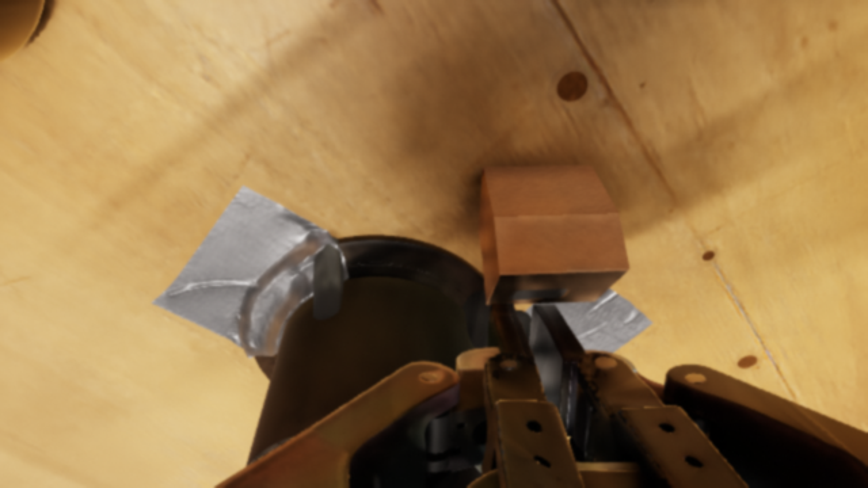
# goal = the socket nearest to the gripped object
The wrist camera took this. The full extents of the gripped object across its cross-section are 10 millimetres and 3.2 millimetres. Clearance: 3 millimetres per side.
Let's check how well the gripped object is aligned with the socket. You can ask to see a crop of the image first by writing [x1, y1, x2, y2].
[450, 210, 630, 390]
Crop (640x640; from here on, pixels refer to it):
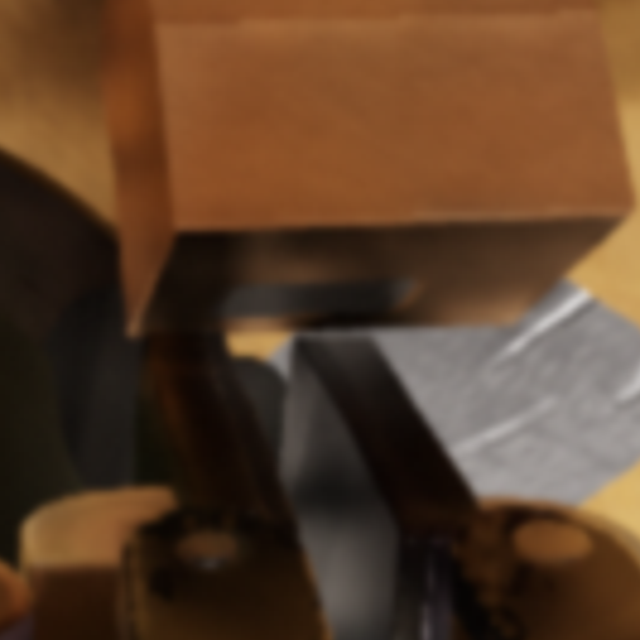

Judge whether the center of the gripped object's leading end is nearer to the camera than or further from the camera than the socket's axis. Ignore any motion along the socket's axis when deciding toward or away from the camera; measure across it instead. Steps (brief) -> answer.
Leading end at [235, 357], socket at [316, 299]
Gap along the axis ≈ 1.9 mm
Pushed straight in, it lands at [233, 337]
Its miss has a component of 30.0 px further from the camera
Scale that way ≈ 3.04 px/mm
Offset = 30.0 / 3.04 = 9.9 mm
Answer: Further

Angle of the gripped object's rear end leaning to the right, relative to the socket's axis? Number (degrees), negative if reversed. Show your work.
Leading end at [235, 357]
10 mm back along its center line: [240, 465]
If it were straight, that would be at [246, 465]
The difference has a component of 6.8 px to the left
At about 11.23 px/mm, that's 6.8 / 11.23 = 0.6 mm
Its rear end leans asin(0.6 / 10) = 3° that way, so its leading end points to the right
Answer: -3

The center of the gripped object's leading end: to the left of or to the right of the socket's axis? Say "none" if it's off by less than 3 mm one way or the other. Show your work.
Leading end at [235, 357], socket at [316, 299]
Gap along the axis ≈ 1.9 mm
Pushed straight in, it lands at [233, 337]
Its miss has a component of 87.2 px to the left
Scale that way ≈ 11.31 px/mm
Offset = 87.2 / 11.31 = 7.7 mm
Answer: Left

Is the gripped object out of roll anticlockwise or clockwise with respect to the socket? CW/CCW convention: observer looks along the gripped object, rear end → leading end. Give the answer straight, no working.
Clockwise

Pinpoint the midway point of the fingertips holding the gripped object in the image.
[247, 432]

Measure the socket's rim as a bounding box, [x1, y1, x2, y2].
[216, 279, 420, 317]
